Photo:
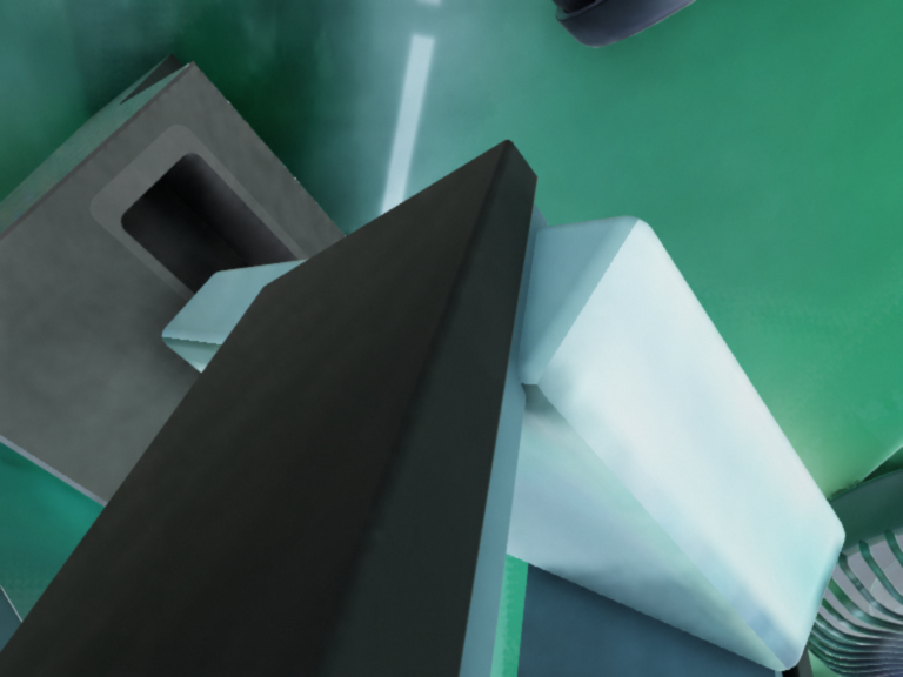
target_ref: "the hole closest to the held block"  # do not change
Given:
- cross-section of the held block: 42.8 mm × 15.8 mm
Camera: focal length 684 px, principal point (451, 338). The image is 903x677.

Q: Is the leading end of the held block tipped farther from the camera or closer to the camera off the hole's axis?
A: Farther
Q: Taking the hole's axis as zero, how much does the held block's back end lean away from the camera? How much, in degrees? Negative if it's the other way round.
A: -2.8
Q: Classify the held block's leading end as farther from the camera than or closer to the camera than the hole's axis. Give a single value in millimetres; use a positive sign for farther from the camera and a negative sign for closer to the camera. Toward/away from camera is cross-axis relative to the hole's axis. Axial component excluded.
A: 8.6
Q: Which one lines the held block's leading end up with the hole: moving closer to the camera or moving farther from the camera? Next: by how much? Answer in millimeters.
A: Closer, 8.6 mm
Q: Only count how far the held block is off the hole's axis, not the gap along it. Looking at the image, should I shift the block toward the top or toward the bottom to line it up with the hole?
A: Shift it toward the top of the image.
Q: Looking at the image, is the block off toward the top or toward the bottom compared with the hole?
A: It's off toward the bottom of the image.
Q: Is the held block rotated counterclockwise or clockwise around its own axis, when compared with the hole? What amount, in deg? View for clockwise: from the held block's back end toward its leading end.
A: Counterclockwise, 0.5°
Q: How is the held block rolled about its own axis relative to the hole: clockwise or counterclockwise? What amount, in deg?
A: Counterclockwise, 0.5°
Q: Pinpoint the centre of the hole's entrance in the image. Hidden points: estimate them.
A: (250, 277)
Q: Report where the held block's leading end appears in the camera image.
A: (278, 379)
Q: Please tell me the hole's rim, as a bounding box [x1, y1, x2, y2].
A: [114, 147, 357, 390]
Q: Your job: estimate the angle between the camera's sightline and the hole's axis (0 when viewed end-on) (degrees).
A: 21.6°
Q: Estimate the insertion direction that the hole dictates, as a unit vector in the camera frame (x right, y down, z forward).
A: [-0.61, -0.13, 0.78]
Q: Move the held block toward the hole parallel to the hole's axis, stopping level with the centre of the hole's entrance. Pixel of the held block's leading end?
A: (266, 374)
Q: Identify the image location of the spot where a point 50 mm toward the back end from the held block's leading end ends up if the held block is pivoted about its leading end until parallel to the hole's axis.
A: (443, 450)
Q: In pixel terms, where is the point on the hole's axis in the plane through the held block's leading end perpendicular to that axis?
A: (263, 279)
